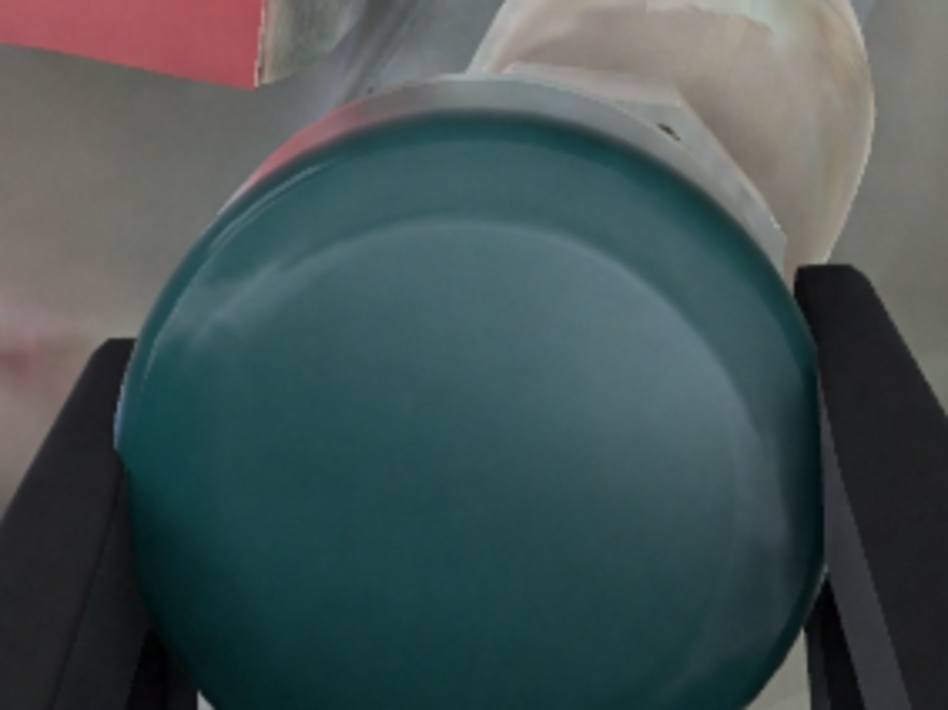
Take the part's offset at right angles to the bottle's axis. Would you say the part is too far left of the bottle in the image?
Yes
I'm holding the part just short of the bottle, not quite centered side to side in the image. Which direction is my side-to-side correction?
Rightward.
